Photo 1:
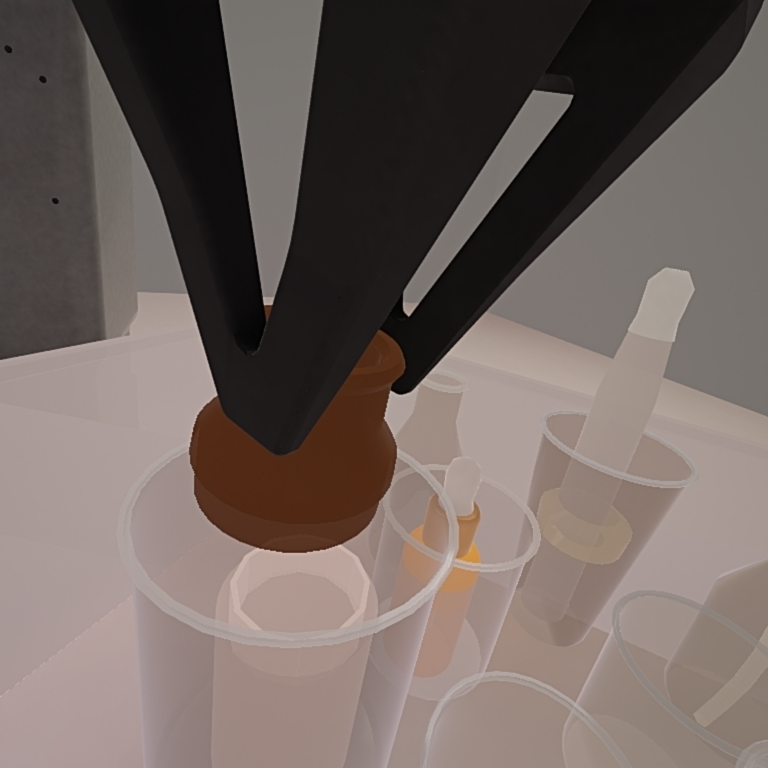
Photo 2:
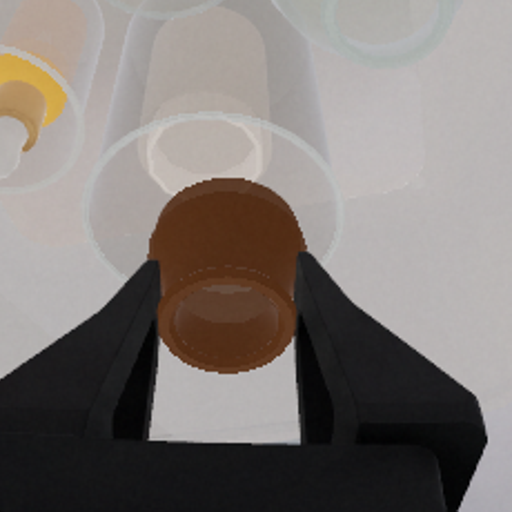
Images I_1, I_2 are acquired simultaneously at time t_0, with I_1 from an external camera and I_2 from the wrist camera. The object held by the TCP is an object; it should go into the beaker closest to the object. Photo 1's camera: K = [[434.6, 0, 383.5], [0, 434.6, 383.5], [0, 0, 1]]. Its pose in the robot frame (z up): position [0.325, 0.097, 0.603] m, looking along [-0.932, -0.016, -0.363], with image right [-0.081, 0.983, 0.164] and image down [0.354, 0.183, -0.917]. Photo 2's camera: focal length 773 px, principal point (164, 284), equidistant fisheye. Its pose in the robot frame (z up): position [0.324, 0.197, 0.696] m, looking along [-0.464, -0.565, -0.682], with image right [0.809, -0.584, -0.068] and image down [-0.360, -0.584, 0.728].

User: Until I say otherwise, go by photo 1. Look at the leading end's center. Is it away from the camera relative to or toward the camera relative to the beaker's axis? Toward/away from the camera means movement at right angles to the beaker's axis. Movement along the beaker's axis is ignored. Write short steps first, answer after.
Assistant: Photo 1: leading end at (291, 481), beaker at (302, 494)
Photo 2: leading end at (227, 238), beaker at (212, 224)
Let g be the gap along the axis, d the offset away from photo 1's camera, and s the offset to the right in photo 1
s ≈ -2.7 mm
In photo 1 it looks 2.7 mm out along the axis: 0.8 g + 0.6 d + 0.01 s = 2.7
In photo 2 it looks 4.1 mm across the axis (right is positive): -0.69 d - 0.72 s = 4.1
Solving: g = 5.8 mm, d = -3.1 mm
So: toward
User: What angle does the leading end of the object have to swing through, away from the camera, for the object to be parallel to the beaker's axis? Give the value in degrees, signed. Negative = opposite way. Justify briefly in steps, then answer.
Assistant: If it were straight, the object would be seen about 55° from end-on
It's seen about 51° from end-on
Its back end leans 55 - 51 = 4° toward the camera, so its leading end points away from the camera
So: -4
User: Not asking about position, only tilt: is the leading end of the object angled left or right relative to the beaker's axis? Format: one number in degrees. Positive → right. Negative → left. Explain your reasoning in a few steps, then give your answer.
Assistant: Leading end at (291, 481)
10 mm back along its center line: (299, 442)
If it were straight, that would be at (296, 440)
The difference has a component of 3.3 px right
At about 4.95 px/mm, that's 3.3 / 4.95 = 0.7 mm
Its back end leans asin(0.7 / 10) = 4° that way, so its leading end points left
So: -4
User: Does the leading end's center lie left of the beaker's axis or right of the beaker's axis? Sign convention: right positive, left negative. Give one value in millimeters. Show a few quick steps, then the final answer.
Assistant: Leading end at (291, 481), beaker at (302, 494)
Gap along the axis ≈ 5.6 mm
Pushed straight in, it lands at (289, 502)
Its miss has a component of 12.4 px left
Scale that way ≈ 4.56 px/mm
Offset = 12.4 / 4.56 = 2.7 mm
So: -2.7
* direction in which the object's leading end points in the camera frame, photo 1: [-0.24, 0.88, 0.42]
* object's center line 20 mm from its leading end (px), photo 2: (227, 288)
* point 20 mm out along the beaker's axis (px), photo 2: (210, 278)
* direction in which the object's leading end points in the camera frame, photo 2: [0.07, -0.66, 0.75]
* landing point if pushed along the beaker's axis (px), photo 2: (227, 224)
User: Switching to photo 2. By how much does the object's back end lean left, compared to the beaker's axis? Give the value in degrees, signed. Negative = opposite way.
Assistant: 0
